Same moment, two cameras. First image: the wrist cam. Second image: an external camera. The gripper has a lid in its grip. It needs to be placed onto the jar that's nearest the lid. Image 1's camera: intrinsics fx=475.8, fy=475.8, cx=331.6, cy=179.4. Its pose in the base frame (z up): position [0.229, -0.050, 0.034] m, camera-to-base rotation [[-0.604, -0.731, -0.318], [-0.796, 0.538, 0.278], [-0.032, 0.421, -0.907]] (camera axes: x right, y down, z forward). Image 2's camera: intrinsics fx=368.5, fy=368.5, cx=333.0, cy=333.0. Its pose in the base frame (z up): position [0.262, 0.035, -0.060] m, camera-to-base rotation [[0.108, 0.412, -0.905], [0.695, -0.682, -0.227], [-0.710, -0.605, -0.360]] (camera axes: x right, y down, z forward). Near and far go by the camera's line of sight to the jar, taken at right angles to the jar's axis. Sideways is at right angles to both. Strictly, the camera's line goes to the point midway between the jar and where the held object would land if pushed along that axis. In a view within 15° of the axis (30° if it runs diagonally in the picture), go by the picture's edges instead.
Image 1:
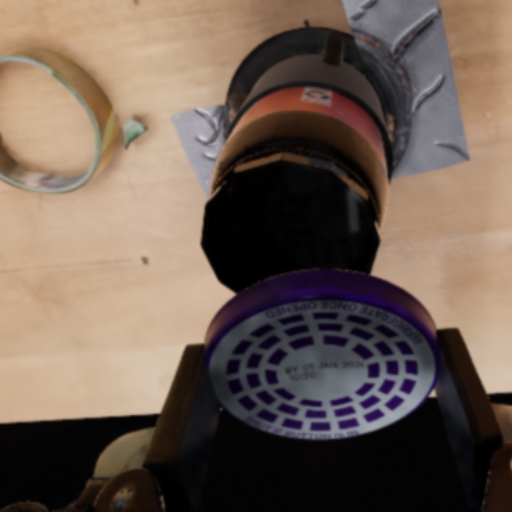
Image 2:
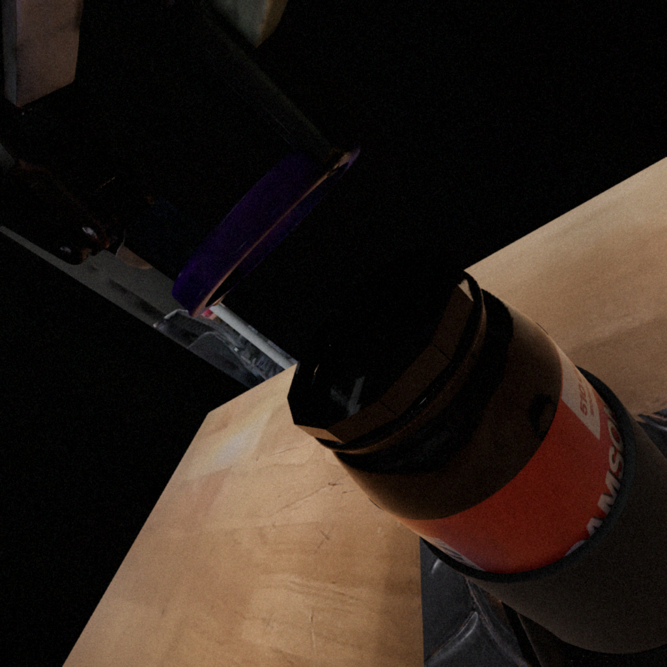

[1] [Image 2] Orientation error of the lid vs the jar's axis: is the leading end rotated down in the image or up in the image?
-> Down
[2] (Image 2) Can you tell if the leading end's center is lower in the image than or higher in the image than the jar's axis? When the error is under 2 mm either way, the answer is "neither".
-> Higher
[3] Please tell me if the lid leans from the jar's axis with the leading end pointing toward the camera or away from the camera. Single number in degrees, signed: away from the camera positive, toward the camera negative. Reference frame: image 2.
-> -9
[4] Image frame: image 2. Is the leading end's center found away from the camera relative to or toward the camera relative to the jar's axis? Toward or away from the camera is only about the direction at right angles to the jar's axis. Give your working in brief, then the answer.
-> Image 2: leading end at (276, 237), jar at (360, 330)
Image 1: leading end at (322, 352), jar at (289, 243)
Let g be the gap along the axis, d the offset away from image 2's camera, and s the offset downward in image 2
s ≈ -3.8 mm
In image 2 it looks 36.8 mm out along the axis: 0.91 g + 0.41 d + 0.01 s = 36.8
In image 1 it looks 15.8 mm across the axis (right is positive): 0.86 d + 0.52 s = 15.8
Solving: g = 31.2 mm, d = 20.7 mm
Answer: Away
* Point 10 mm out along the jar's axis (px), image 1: (285, 260)
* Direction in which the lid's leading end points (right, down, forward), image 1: [-0.03, -0.56, 0.83]
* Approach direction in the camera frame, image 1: [0.03, -0.42, 0.91]
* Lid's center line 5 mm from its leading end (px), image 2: (264, 224)
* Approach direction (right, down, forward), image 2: [0.71, 0.60, 0.36]
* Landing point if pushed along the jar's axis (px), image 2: (349, 304)
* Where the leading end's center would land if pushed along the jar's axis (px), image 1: (326, 285)
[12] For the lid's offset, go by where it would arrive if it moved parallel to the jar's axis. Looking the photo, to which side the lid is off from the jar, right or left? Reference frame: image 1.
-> Right
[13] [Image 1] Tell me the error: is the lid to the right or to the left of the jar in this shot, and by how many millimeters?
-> To the right, 14.6 millimeters
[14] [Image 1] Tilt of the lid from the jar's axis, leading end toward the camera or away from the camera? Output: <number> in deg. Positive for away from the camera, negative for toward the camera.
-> -8
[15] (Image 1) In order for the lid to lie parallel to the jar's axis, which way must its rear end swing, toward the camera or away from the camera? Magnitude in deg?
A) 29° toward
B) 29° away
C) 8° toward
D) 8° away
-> C
